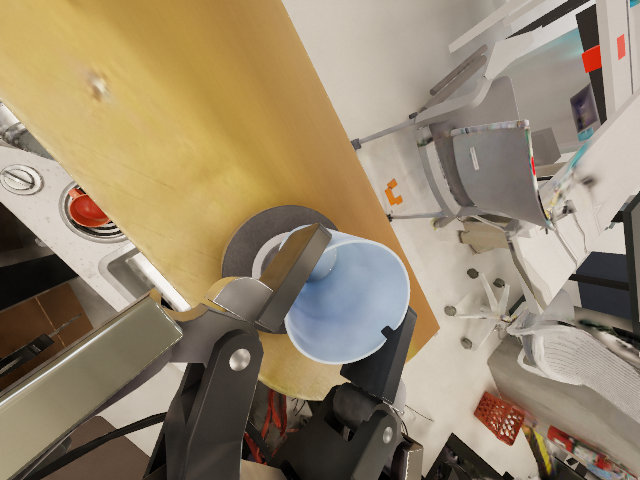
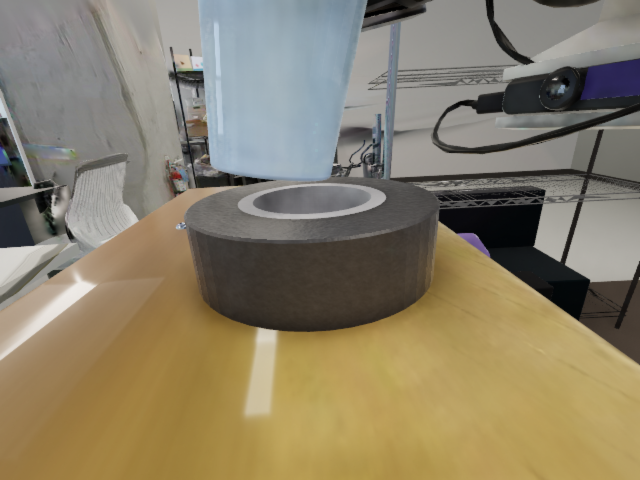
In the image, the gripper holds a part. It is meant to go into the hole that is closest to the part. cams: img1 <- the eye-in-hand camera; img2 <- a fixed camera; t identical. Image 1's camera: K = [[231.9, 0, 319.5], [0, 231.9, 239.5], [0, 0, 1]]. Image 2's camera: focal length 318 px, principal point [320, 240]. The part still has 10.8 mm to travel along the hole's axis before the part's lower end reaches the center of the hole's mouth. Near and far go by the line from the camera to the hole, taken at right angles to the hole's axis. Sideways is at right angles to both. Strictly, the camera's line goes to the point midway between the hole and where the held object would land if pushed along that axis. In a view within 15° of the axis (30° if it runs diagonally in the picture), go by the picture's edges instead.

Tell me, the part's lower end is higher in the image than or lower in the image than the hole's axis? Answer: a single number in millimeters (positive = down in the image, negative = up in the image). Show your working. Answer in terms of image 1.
Leading end at [308, 254], hole at [292, 271]
Gap along the axis ≈ 10.8 mm
Pushed straight in, it lands at [302, 252]
Its miss has a component of 21.5 px up in the image
Scale that way ≈ 1.52 px/mm
Offset = 21.5 / 1.52 = 14.1 mm
Answer: -14.1

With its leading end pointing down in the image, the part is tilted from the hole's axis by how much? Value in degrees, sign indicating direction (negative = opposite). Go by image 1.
-9

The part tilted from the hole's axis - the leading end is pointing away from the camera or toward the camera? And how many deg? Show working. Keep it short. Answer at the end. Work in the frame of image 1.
If it were straight, the part would be seen about 23° from end-on
It's seen about 22° from end-on
Its tail end leans 23 - 22 = 1° toward the camera, so its leading end points away from the camera
Answer: Away, 1°
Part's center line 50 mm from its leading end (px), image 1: [337, 287]
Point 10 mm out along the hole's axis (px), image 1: [297, 274]
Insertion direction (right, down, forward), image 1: [-0.40, -0.10, 0.91]
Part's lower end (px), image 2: [272, 171]
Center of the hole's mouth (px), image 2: [312, 197]
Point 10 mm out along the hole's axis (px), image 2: [310, 169]
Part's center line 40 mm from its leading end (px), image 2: [281, 30]
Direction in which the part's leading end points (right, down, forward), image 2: [-0.11, 0.94, 0.31]
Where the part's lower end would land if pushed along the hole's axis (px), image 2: [275, 204]

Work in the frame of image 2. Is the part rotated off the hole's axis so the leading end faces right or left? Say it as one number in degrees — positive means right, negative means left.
-9

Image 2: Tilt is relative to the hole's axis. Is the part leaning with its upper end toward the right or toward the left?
Its upper end is leaning toward the right.
